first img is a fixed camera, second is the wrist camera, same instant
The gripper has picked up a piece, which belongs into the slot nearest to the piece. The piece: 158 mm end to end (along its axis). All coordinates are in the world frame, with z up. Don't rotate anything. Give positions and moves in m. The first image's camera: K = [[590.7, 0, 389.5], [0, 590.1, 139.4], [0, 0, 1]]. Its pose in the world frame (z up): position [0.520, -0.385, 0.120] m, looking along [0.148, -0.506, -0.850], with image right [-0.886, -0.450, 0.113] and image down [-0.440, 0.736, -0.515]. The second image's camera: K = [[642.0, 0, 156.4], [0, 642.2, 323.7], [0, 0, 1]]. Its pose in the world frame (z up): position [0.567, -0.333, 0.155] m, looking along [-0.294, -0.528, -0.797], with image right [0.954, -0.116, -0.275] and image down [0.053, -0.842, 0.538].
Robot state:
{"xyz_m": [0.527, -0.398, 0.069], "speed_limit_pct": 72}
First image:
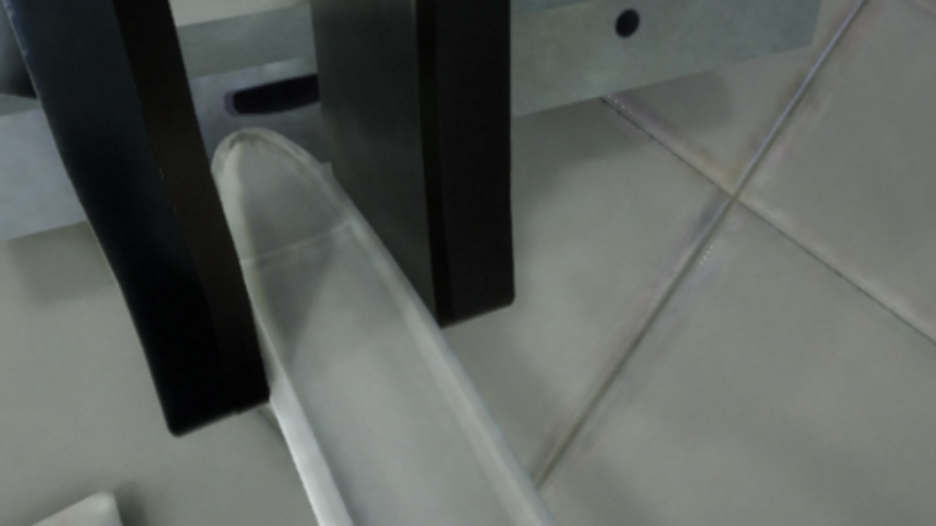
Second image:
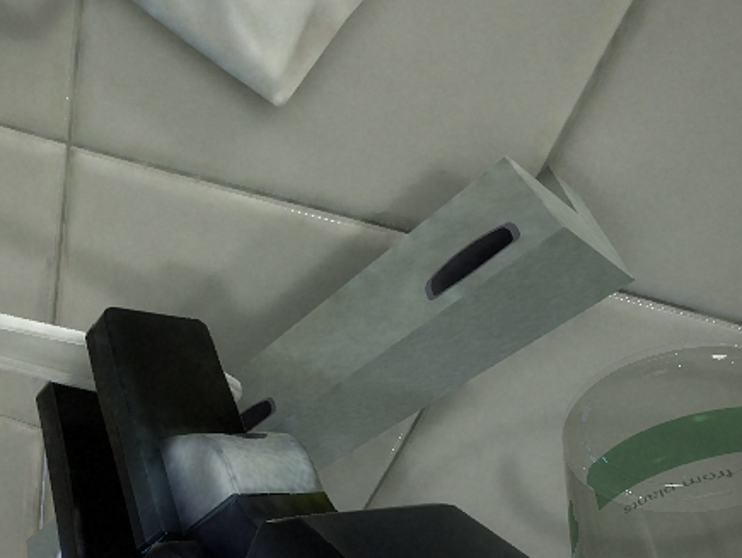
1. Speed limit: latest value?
72%
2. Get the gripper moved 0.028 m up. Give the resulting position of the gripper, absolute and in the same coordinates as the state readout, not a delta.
[0.527, -0.398, 0.097]
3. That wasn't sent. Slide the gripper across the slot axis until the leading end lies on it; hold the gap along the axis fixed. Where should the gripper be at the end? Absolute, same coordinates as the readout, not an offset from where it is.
[0.522, -0.403, 0.070]
